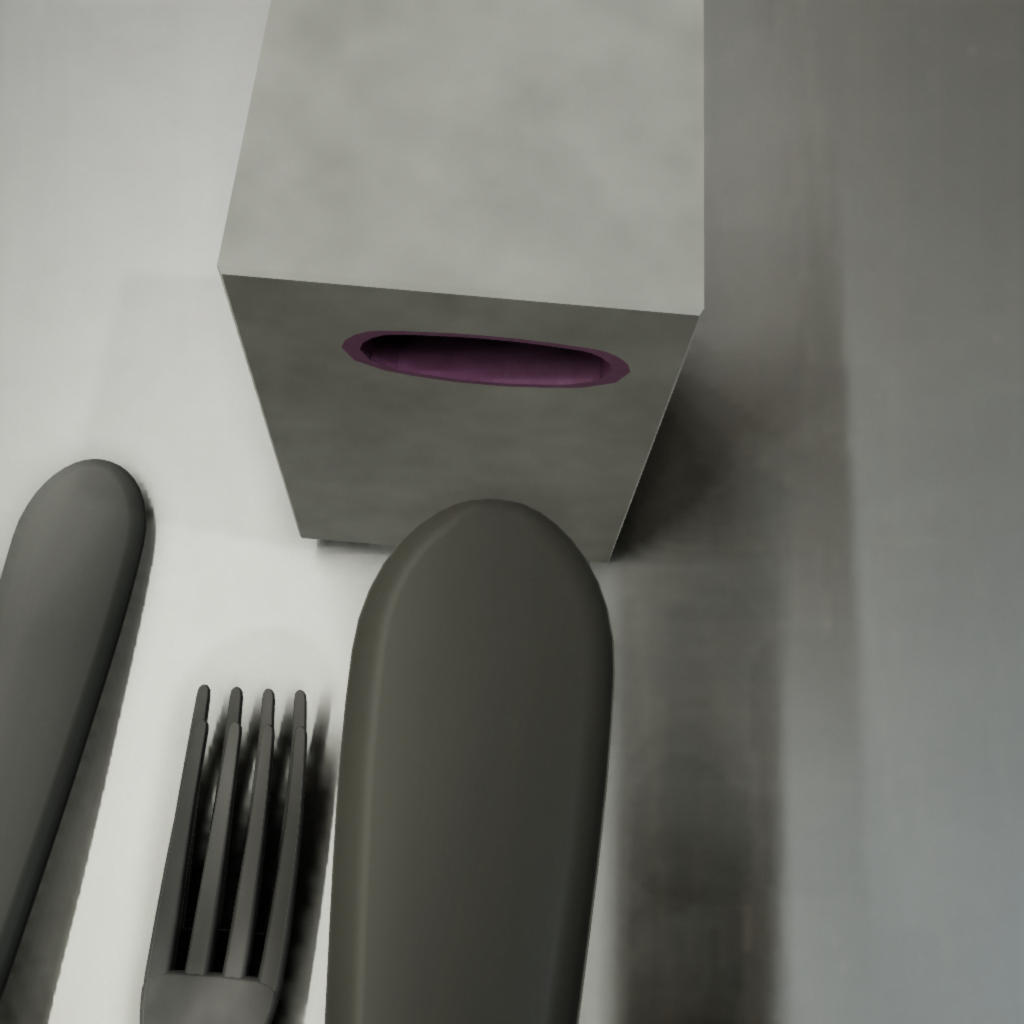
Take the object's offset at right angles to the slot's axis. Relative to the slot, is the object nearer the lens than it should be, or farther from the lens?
Nearer
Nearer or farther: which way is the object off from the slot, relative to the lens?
Nearer
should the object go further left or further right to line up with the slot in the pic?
further left
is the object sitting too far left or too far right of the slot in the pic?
too far right
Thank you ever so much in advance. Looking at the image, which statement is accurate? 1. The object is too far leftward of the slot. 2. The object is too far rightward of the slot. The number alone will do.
2
